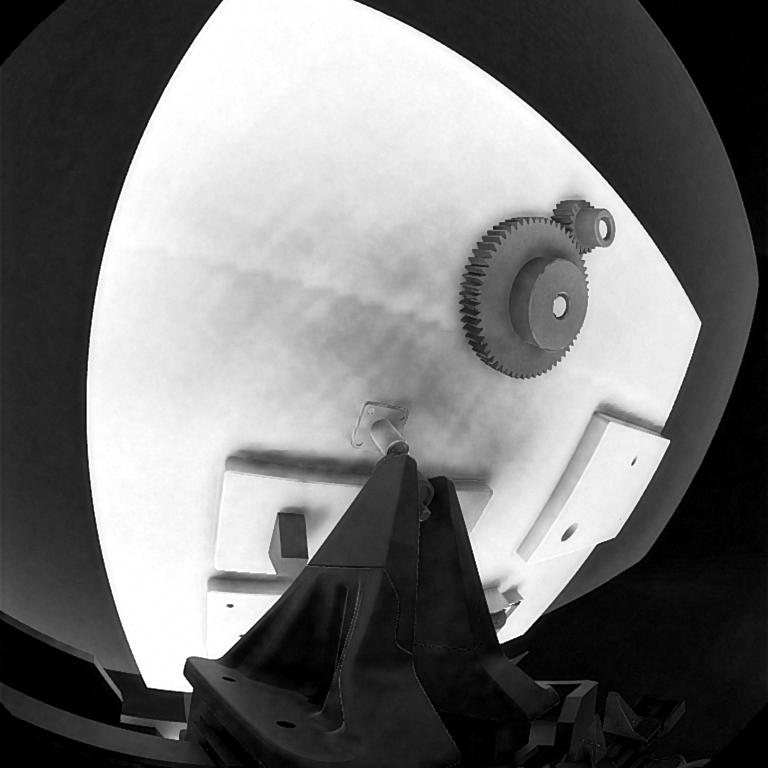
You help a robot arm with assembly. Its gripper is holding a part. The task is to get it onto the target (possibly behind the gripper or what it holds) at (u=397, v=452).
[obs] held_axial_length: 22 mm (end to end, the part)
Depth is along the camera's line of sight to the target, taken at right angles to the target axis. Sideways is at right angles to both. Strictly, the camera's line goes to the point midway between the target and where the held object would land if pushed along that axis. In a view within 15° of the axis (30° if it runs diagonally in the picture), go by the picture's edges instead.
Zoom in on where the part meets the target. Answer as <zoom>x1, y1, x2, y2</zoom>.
<zoom>340, 400, 480, 540</zoom>
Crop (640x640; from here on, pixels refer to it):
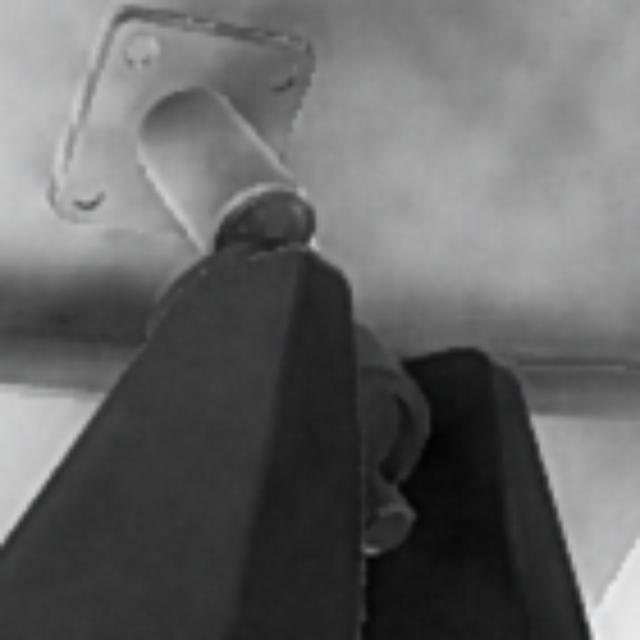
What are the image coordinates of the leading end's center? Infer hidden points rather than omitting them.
(241, 324)
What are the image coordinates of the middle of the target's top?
(264, 237)
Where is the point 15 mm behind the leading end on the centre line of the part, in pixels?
(334, 458)
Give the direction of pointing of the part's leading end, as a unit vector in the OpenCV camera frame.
[-0.36, -0.35, 0.86]
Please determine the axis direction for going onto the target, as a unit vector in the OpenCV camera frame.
[-0.36, -0.35, 0.86]
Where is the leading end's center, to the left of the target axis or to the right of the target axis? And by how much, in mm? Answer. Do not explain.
4.9 mm left
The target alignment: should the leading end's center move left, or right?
right
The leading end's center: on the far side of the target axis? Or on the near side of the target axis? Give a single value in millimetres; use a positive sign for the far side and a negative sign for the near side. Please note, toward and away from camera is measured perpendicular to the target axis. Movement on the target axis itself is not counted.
2.5
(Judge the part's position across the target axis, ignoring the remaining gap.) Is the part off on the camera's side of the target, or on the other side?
the other side
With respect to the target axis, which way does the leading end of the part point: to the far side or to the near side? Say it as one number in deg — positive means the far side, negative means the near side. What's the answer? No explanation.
0
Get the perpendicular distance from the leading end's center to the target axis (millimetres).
5.5
